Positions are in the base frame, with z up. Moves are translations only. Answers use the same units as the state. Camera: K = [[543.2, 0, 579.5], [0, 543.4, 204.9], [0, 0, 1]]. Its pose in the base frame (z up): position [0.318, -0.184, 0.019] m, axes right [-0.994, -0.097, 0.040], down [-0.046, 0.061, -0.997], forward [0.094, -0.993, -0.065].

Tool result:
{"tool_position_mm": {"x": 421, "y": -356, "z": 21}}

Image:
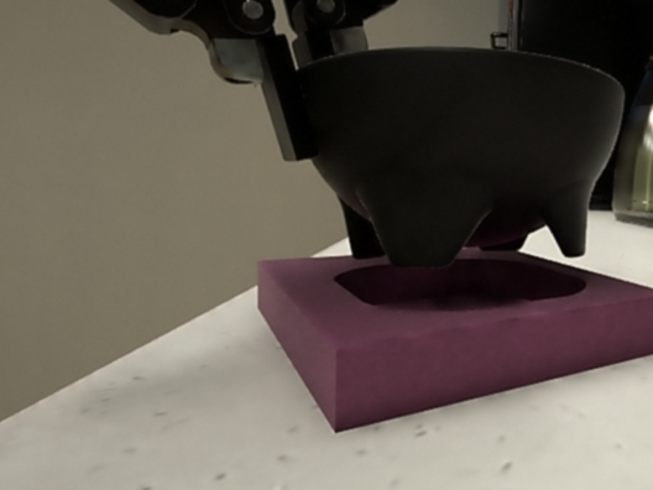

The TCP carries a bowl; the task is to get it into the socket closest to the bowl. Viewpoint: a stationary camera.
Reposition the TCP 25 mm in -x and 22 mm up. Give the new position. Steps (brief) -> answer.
Now at {"x": 421, "y": -356, "z": 21}
Move by {"x": -25, "y": 0, "z": 22}
x: 421 - 25 = 396
y: -356 + 0 = -356
z: 21 + 22 = 43
Answer: {"x": 396, "y": -356, "z": 43}
